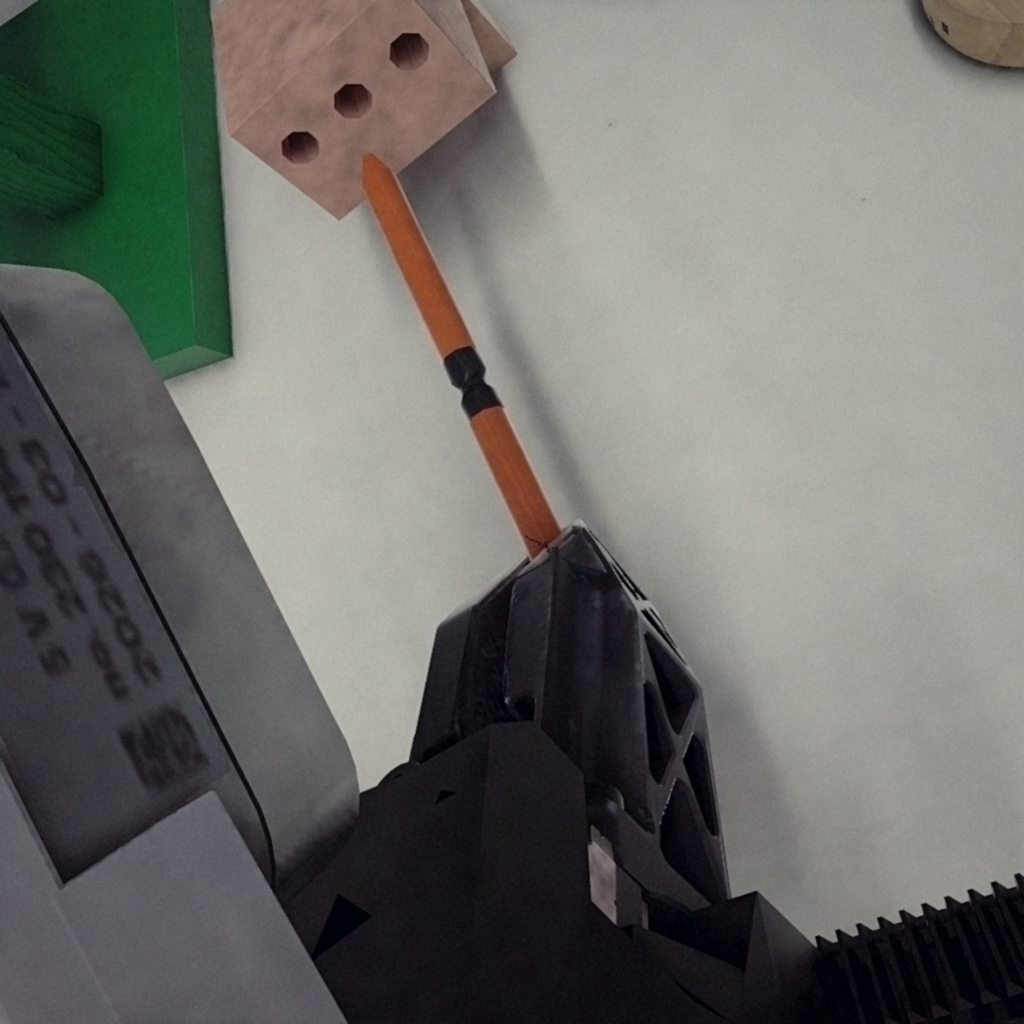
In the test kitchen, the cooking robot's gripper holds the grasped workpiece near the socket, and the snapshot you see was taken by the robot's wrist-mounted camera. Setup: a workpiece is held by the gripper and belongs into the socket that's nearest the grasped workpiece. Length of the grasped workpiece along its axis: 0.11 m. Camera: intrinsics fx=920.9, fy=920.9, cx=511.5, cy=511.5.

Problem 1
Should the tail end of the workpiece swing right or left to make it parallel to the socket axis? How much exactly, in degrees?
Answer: 8.2 deg left
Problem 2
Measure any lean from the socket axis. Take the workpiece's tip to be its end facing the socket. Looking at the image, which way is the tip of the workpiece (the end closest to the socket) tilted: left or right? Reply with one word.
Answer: left
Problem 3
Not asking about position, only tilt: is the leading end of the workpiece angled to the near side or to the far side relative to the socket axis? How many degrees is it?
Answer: 11.4 deg to the near side
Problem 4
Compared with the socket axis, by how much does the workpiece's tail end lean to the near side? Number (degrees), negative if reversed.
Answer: -11.4
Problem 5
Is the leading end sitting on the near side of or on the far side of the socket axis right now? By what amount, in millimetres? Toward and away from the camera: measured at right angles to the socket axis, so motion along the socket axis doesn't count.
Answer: 0.3 mm to the near side
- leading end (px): (368, 158)
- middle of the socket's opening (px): (353, 101)
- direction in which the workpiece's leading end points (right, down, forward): [-0.39, -0.87, 0.31]
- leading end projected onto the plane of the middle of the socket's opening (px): (352, 100)
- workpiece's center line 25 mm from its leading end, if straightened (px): (390, 244)
